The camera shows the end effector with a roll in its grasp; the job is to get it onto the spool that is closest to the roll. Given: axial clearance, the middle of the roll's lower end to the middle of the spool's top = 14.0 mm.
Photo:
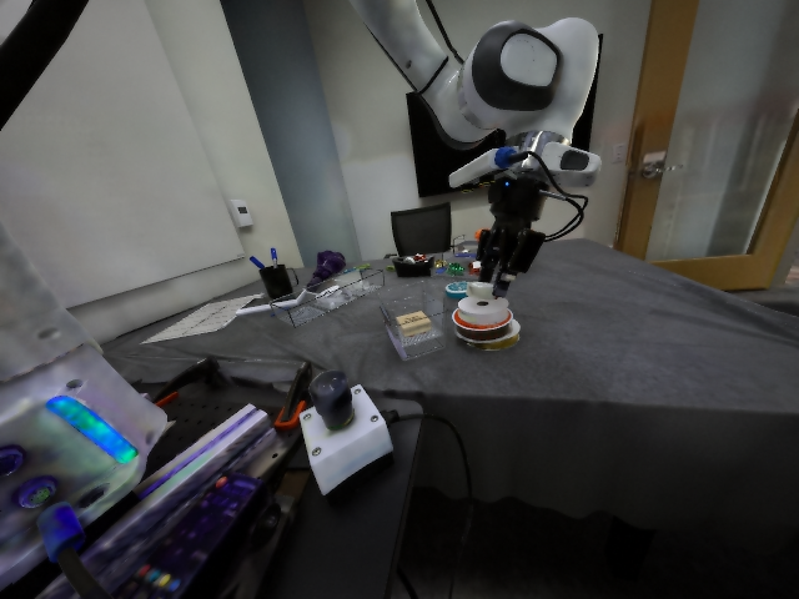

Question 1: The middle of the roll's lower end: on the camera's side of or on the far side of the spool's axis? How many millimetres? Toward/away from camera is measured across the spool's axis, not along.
Can't tell exactly from this view: somewhere between 14.0 mm to the camera's side and 8.0 mm to the far side. I'd look again from closer, or from another side.
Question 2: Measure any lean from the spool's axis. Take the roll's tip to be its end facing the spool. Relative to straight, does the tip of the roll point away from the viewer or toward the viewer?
toward
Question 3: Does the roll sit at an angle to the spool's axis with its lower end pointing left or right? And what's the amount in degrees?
Left, 9°
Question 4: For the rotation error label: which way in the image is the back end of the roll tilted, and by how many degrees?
Right, 9°
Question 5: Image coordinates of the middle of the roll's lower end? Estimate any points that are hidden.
(482, 295)
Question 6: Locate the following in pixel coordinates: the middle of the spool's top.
(482, 303)
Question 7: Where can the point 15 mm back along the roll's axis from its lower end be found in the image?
(483, 287)
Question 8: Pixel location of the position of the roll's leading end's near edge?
(482, 299)
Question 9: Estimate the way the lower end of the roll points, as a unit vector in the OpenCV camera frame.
[-0.04, 0.96, 0.28]
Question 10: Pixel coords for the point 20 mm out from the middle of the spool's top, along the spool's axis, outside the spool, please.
(482, 292)
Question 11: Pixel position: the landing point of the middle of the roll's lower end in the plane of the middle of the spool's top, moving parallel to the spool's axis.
(482, 303)
